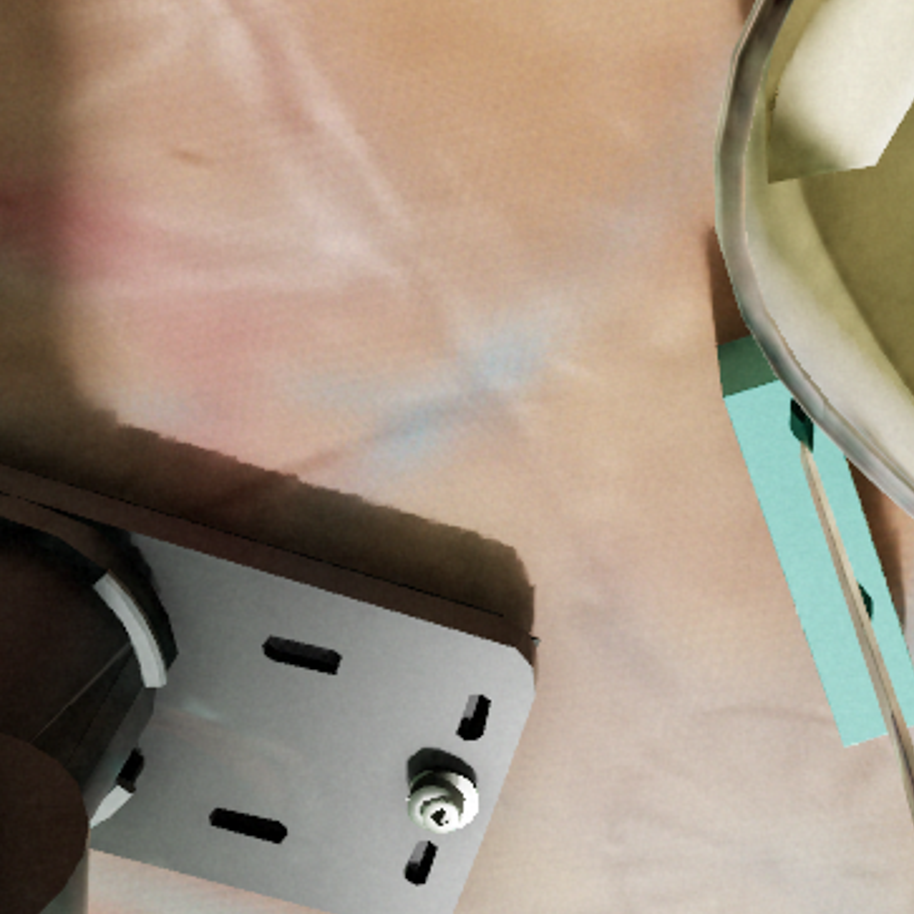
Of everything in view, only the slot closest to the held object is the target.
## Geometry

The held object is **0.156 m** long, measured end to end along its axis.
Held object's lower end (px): [805, 456]
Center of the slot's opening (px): [801, 425]
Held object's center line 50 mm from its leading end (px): [843, 585]
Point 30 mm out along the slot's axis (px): [818, 489]
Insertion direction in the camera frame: [-0.05, -0.29, 0.96]
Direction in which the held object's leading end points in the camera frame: [-0.06, -0.26, 0.96]
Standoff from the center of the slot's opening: 27.1 mm
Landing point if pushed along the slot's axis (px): [792, 401]

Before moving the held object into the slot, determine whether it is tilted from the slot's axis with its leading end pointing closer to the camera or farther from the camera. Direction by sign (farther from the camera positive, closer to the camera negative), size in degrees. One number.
+1.2

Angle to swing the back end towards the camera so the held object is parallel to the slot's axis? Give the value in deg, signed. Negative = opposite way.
-1.2

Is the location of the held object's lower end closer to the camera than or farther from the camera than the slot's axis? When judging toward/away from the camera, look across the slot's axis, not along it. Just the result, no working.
Closer
